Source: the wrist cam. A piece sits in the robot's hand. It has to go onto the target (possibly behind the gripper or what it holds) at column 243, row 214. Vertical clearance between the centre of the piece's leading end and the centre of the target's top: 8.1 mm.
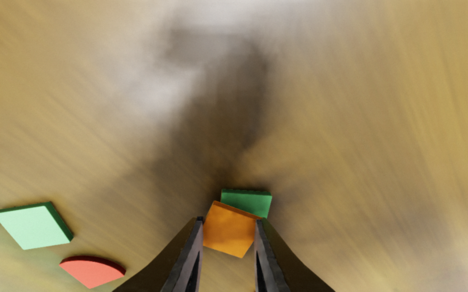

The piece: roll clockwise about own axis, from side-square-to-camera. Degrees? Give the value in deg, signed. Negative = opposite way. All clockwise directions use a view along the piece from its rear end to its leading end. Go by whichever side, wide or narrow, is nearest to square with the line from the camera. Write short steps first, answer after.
Across its leading end, its midline runs from (204, 219) to (252, 236)
Square to the camera, that would run from (202, 226) to (255, 229)
So it's rolled about 21° clockwise
Answer: 21

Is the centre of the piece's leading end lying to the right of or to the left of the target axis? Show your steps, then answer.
Leading end at (229, 228), target at (243, 214)
Gap along the axis ≈ 8.1 mm
Pushed straight on, it lands at (228, 215)
Its miss has a component of 15.5 px to the left
Scale that way ≈ 1.98 px/mm
Offset = 15.5 / 1.98 = 7.8 mm
Answer: left

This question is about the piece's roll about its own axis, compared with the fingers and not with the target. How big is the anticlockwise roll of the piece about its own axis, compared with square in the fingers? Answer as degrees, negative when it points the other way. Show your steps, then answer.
Across its leading end, its midline runs from (204, 219) to (252, 236)
Square in the fingers, that would run from (202, 227) to (255, 229)
So it's rolled about 22° clockwise
Answer: -22

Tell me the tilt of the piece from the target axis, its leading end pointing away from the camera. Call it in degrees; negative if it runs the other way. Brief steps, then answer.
Leading end at (229, 228)
10 mm back along its center line: (227, 246)
If it were straight, that would be at (229, 246)
The difference has a component of 0.4 px nearer to the camera
At about 1.64 px/mm, that's 0.4 / 1.64 = 0.2 mm
Its rear end leans asin(0.2 / 10) = 1° that way, so its leading end points further from the camera
Answer: 1

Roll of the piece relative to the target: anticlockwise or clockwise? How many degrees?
clockwise, 17°

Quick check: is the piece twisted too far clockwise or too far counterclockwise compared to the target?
clockwise

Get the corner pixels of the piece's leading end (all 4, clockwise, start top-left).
(214, 199), (264, 218), (241, 252), (195, 237)

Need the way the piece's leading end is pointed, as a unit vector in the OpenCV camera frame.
[0.02, -0.41, 0.91]

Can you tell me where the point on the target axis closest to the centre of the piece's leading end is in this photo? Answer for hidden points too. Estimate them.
(245, 226)
